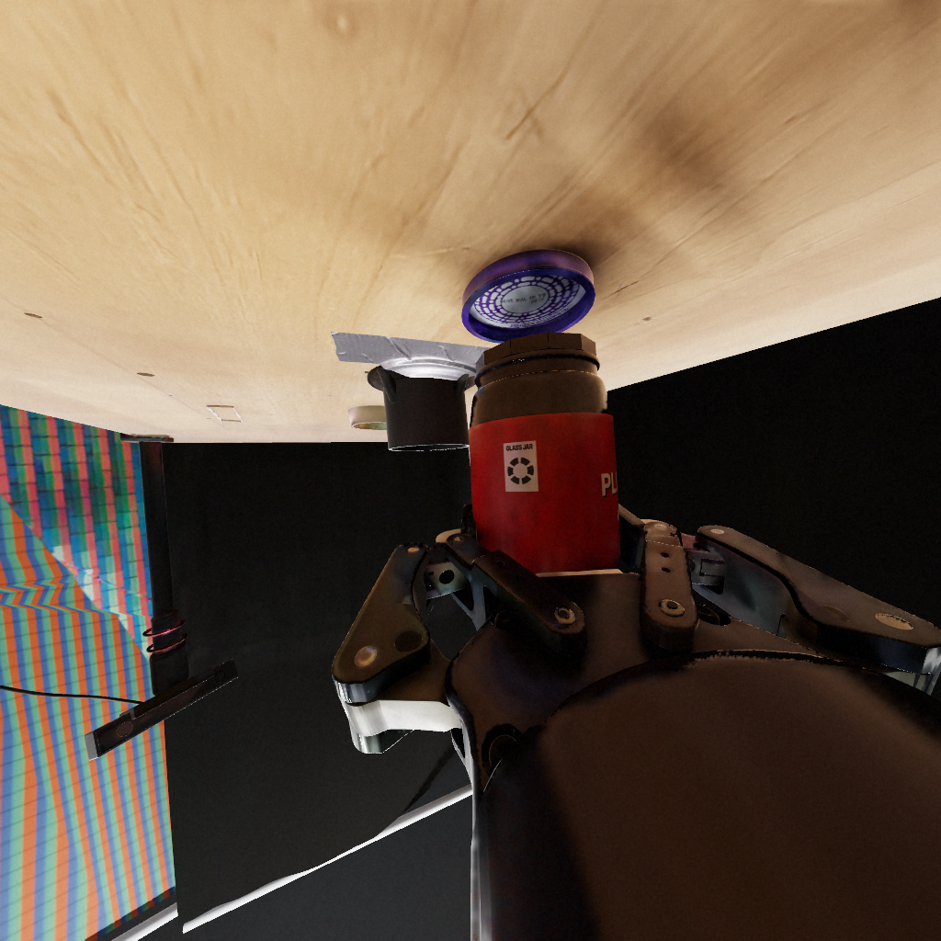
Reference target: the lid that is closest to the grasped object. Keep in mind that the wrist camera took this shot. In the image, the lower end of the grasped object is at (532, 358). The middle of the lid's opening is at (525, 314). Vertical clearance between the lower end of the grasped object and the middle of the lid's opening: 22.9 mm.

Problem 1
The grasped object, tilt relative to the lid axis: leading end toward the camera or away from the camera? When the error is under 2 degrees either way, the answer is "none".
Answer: none
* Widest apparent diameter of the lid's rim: 121 px
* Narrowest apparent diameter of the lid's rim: 61 px
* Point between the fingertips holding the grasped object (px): (531, 511)
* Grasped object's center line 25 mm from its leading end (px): (535, 406)
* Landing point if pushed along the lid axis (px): (530, 313)
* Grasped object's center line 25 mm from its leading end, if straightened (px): (535, 406)
